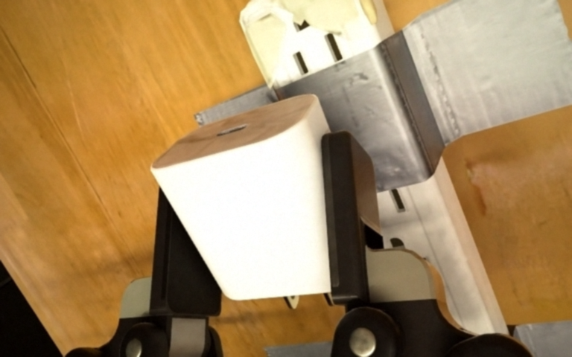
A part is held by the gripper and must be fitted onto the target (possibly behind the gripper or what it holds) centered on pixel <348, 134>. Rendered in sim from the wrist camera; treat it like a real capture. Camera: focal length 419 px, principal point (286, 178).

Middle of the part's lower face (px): (281, 174)
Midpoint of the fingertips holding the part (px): (262, 161)
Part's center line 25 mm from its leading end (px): (251, 226)
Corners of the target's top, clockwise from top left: (273, 90), (376, 43), (428, 181), (326, 207)
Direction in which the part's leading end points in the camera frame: [0.28, -0.51, 0.82]
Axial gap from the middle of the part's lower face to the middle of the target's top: 33.5 mm
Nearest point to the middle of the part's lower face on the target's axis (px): (314, 169)
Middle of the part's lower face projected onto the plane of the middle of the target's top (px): (319, 139)

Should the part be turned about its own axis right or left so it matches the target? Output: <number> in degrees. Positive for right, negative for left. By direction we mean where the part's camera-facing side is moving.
-6.2

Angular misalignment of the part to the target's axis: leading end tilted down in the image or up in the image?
Up

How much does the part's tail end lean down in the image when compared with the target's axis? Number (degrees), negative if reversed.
7.2

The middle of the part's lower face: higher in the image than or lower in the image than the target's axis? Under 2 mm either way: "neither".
Lower

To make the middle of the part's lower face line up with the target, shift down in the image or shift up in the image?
Up

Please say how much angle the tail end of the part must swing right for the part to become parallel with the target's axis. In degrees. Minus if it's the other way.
-7.4
